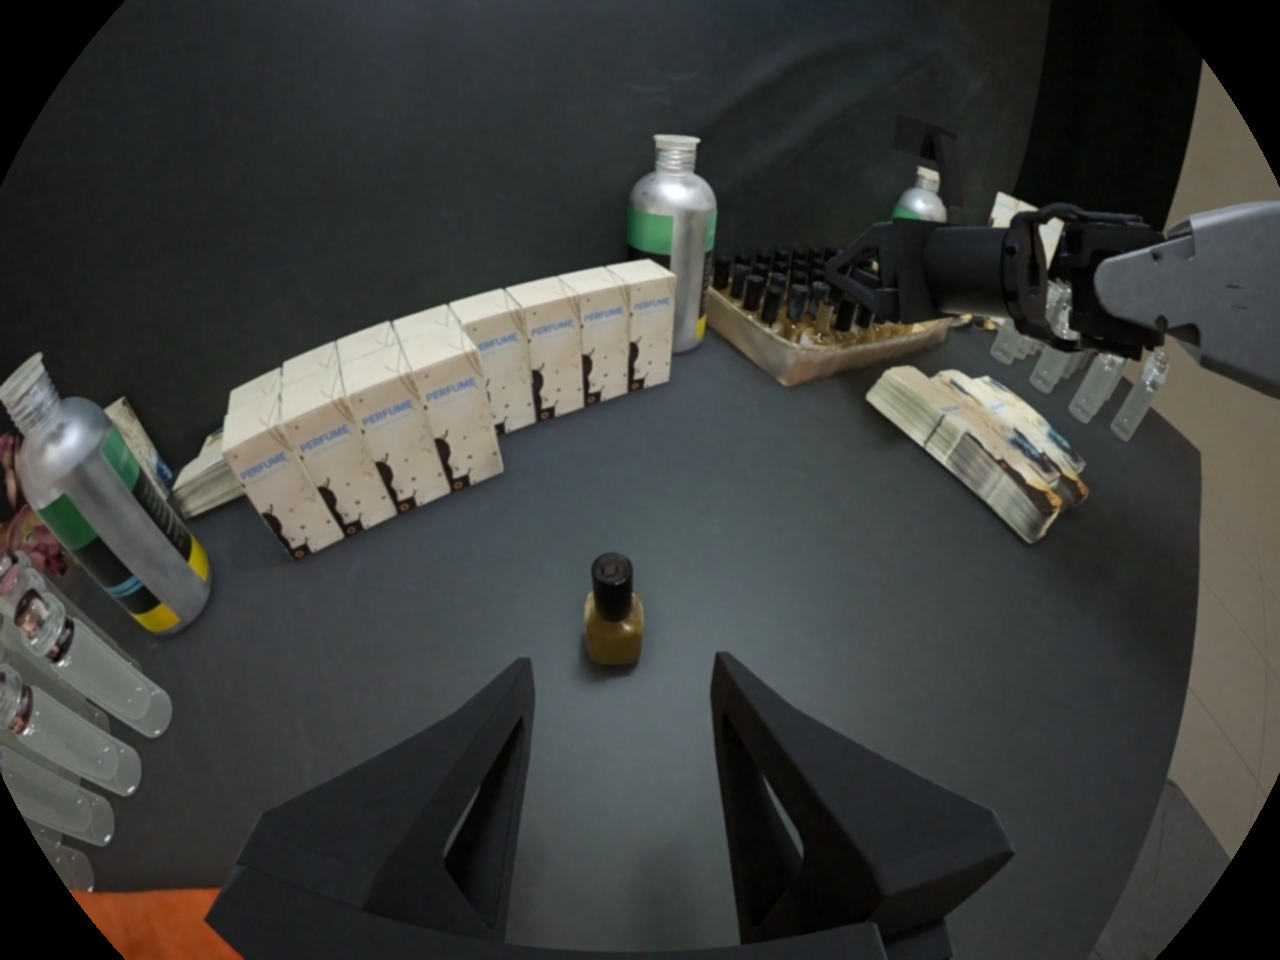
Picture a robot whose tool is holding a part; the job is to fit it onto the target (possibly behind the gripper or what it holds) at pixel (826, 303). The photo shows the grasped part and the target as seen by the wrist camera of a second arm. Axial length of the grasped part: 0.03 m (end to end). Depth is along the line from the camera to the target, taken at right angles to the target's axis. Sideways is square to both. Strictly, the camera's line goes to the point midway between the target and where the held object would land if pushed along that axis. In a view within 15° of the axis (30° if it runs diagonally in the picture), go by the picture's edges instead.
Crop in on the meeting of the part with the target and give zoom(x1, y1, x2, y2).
zoom(790, 250, 890, 350)
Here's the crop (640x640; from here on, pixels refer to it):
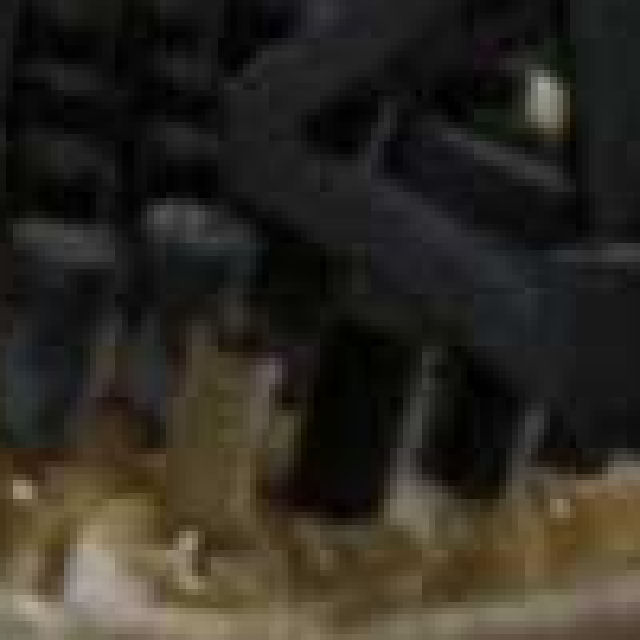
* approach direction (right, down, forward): [-0.03, 0.70, 0.71]

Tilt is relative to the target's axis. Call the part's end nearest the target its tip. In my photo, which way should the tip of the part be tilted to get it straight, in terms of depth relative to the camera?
Toward the camera

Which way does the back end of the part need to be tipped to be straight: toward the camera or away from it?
The back end needs to be tipped away from the camera.

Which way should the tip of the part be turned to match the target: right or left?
Right

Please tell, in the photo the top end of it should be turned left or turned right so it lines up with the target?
left
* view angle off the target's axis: 69°

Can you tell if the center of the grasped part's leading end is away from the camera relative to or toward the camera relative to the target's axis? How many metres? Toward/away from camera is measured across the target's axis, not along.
Can't tell exactly from this view: somewhere between 0.003 m toward and 0.007 m away. I'd look again from closer, or from another side.
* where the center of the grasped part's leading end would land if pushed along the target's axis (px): [250, 352]
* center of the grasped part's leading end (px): [282, 221]
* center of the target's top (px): [235, 344]
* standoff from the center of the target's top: 0.019 m
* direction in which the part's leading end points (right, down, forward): [-0.10, 0.60, 0.79]
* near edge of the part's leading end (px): [276, 245]
